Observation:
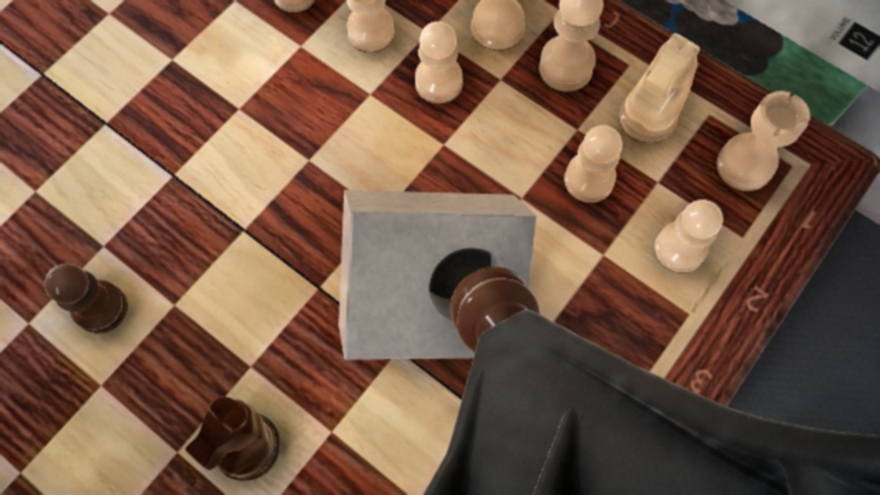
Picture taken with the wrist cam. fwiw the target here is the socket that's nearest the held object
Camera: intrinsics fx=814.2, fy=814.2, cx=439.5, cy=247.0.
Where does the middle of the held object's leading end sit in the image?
[489, 303]

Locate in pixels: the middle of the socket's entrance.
[468, 286]

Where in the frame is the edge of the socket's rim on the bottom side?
[468, 322]

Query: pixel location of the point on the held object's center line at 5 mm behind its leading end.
[496, 314]

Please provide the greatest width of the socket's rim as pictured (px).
80 px

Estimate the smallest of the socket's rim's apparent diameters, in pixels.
72 px

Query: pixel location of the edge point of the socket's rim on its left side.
[429, 288]

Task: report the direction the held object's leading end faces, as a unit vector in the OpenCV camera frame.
[-0.23, -0.39, 0.89]

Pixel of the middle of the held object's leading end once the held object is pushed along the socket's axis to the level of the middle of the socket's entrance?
[468, 272]

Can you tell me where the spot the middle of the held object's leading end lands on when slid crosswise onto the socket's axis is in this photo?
[489, 319]

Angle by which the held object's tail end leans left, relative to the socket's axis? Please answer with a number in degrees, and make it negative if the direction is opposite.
-3

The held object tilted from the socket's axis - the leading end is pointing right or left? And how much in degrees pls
left, 3°

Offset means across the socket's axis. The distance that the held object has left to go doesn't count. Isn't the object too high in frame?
Yes

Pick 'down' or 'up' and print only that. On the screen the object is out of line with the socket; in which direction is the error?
up

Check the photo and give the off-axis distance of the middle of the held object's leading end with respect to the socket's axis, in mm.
3.5 mm
